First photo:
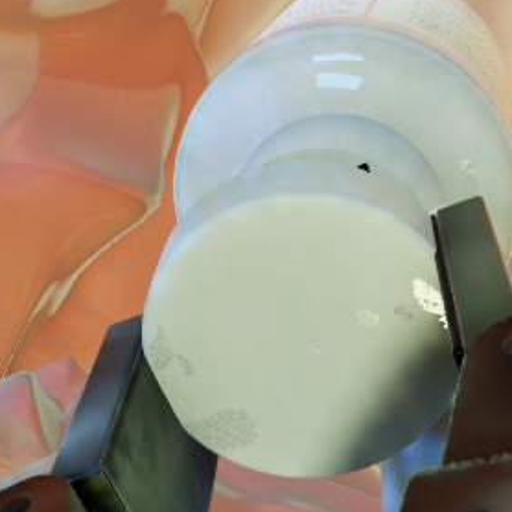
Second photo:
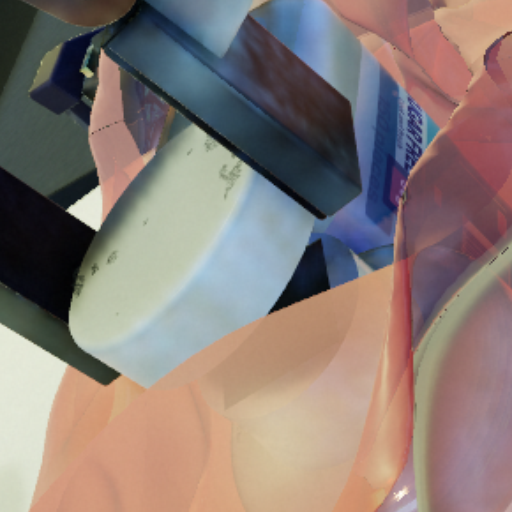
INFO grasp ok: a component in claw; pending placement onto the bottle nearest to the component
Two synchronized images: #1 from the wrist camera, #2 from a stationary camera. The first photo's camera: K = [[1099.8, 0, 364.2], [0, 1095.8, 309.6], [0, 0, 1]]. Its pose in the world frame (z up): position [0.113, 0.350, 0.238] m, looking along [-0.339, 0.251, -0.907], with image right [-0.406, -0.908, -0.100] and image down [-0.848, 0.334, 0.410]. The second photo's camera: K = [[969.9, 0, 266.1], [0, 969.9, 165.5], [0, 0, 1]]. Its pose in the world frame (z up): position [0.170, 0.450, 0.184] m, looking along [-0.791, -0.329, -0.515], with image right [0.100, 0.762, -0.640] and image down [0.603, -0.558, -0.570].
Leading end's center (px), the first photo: (308, 305)
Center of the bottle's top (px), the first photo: (326, 255)
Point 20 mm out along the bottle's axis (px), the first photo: (304, 314)
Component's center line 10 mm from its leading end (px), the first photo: (305, 341)
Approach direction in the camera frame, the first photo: [0.10, -0.41, 0.91]
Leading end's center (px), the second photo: (217, 264)
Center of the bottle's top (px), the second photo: (274, 321)
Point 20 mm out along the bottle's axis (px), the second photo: (181, 250)
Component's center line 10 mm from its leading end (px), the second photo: (164, 225)
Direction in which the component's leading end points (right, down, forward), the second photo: [0.71, 0.57, 0.41]
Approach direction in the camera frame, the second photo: [0.64, 0.57, 0.52]
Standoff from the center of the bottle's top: 13.7 mm
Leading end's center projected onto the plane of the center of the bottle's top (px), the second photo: (279, 311)
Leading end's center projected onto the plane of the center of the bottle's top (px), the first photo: (322, 265)

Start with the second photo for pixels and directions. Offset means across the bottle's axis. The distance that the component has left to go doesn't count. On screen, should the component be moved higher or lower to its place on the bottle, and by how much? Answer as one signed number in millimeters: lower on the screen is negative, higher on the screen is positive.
-1.6 mm

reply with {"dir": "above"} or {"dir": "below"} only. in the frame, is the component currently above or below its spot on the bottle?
{"dir": "above"}

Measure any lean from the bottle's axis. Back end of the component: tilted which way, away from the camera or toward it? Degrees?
Away from the camera, 6.9°

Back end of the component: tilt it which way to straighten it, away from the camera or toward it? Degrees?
Toward the camera, 6.9°
